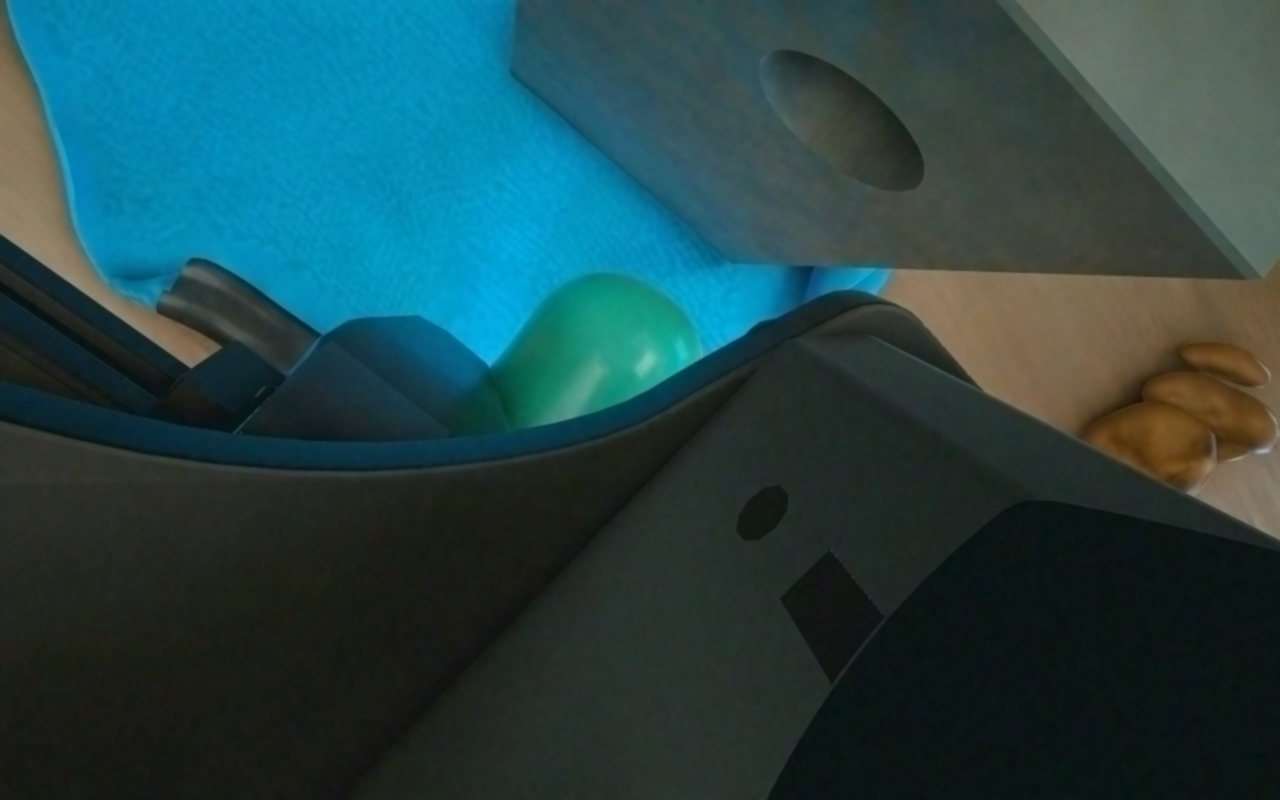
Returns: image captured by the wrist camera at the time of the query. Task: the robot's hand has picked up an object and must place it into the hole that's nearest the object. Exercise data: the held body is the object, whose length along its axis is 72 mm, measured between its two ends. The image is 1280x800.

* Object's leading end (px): (676, 303)
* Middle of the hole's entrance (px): (838, 125)
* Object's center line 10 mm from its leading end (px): (616, 362)
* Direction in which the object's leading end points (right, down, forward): [0.72, -0.69, -0.10]
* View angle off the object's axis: 89°

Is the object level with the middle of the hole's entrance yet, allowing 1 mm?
No
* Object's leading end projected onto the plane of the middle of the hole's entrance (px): (823, 112)
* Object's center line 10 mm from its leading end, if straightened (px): (625, 370)

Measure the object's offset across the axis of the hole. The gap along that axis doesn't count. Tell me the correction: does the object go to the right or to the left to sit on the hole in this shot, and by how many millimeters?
To the right, 2.4 millimeters

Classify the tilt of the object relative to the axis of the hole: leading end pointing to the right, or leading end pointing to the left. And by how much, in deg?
Right, 8°

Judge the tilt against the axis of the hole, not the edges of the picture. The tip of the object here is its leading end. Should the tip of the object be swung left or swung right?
It should be swung left.

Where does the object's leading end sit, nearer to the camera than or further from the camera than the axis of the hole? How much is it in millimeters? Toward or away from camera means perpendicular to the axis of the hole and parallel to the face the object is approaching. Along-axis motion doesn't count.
Nearer, 0.1 mm

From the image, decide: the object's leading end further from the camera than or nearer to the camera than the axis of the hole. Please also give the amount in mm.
Nearer, 0.1 mm

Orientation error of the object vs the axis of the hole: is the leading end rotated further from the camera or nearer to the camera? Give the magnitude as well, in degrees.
Nearer, 4°

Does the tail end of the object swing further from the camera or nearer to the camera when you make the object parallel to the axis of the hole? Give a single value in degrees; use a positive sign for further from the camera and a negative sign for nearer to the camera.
-4
